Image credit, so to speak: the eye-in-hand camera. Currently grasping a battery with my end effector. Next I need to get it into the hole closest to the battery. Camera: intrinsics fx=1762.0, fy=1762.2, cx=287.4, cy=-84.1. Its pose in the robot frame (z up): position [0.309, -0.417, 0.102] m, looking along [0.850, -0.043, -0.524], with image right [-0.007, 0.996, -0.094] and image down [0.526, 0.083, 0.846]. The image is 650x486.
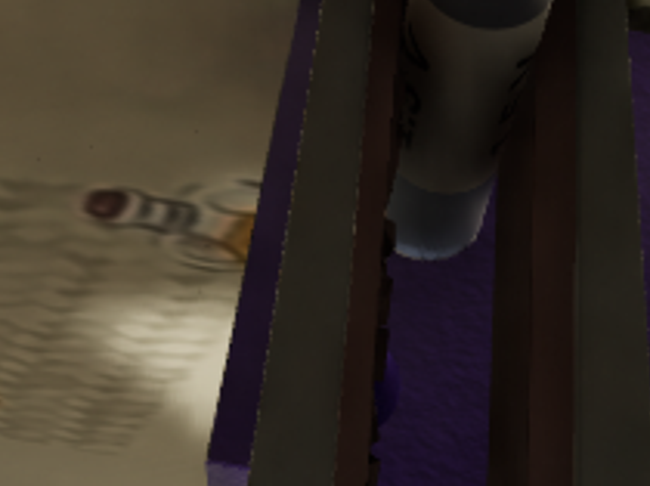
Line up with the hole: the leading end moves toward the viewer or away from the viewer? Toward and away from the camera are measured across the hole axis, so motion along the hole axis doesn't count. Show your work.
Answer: Leading end at (423, 215), hole at (347, 383)
Gap along the axis ≈ 30.4 mm
Pushed straight in, it lands at (402, 326)
Its miss has a component of 65.2 px away from the viewer
Scale that way ≈ 9.45 px/mm
Offset = 65.2 / 9.45 = 6.9 mm
Answer: toward
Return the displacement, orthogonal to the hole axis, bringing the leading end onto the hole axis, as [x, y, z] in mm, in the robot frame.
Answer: [0.0, -5.2, 6.5]
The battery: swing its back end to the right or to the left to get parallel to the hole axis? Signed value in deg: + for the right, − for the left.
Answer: -2
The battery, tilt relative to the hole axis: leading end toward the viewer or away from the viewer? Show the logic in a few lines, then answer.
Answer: If it were straight, the battery would be seen about 23° from end-on
It's seen about 27° from end-on
Its back end leans 27 - 23 = 4° away from the viewer, so its leading end points toward the viewer
Answer: toward
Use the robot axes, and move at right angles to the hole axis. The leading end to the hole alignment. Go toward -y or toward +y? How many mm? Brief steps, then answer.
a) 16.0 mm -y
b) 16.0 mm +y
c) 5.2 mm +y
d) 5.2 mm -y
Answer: Move to the right ≈ -4.6 mm, along [0.00, 1.00, 0.09]
Move away from the viewer ≈ -6.9 mm, along [0.00, 0.09, -1.00]
y: -4.6 × 1.0 + -6.9 × 0.09 = -5.2 mm
Answer: d
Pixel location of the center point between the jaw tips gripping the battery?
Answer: (460, 22)
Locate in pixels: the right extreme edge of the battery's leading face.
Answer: (480, 226)
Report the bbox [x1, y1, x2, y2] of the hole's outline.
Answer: [294, 331, 401, 436]
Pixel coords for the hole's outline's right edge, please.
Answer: (400, 392)
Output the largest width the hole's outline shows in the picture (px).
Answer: 107
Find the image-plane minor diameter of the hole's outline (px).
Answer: 104
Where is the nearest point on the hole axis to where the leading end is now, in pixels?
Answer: (360, 279)
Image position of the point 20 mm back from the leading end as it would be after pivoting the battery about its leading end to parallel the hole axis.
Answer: (441, 120)
